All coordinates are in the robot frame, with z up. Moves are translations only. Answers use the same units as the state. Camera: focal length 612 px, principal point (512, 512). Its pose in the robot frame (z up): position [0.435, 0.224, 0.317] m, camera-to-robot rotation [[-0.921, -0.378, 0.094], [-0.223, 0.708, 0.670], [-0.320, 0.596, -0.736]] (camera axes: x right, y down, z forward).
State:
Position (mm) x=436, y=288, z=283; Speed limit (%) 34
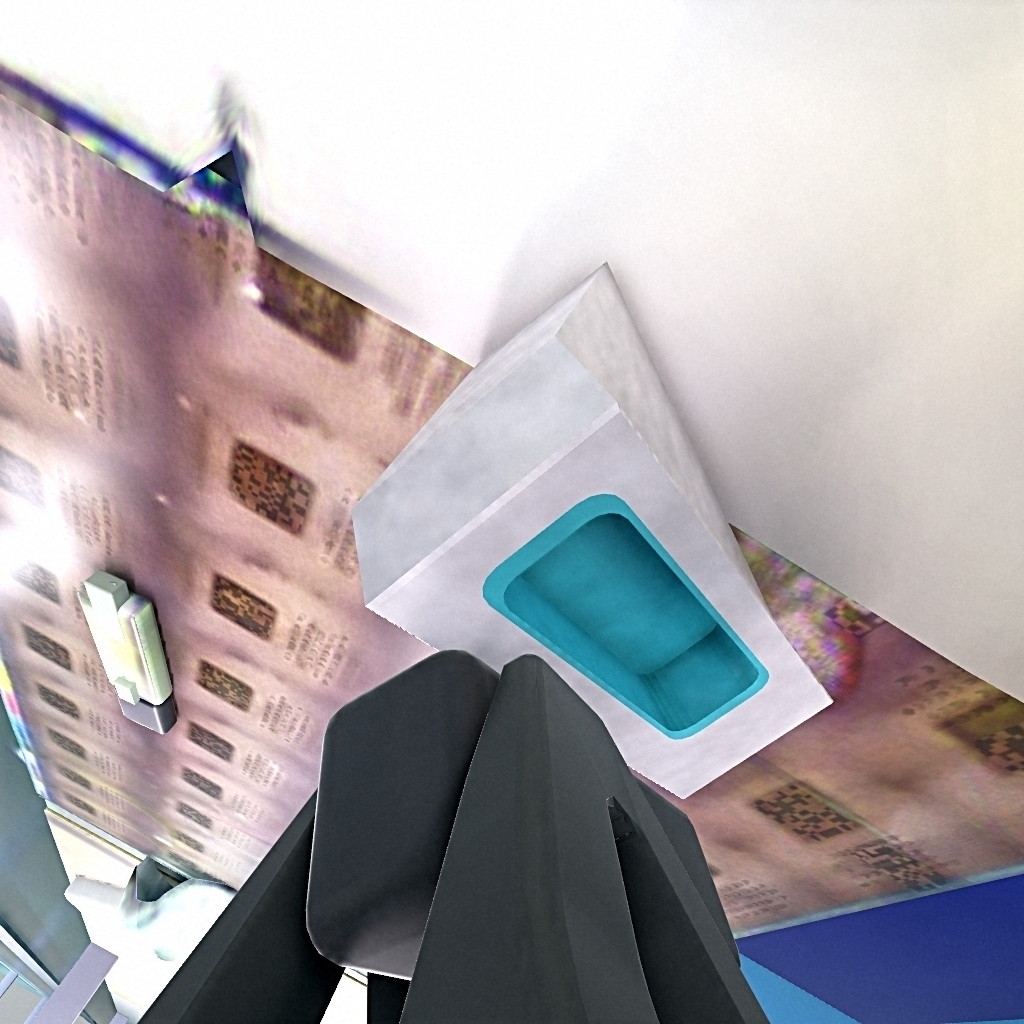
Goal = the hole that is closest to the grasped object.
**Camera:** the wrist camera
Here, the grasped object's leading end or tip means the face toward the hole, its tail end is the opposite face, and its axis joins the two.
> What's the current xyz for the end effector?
x=436, y=288, z=283
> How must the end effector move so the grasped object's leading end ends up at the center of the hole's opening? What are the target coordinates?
x=425, y=288, z=257
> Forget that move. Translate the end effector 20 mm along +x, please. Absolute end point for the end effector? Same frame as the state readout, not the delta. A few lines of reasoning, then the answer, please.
Now at x=436, y=288, z=283
Move by x=20, y=0, z=0
x: 436 + 20 = 456
y: 288 + 0 = 288
z: 283 + 0 = 283
Final answer: x=456, y=288, z=283
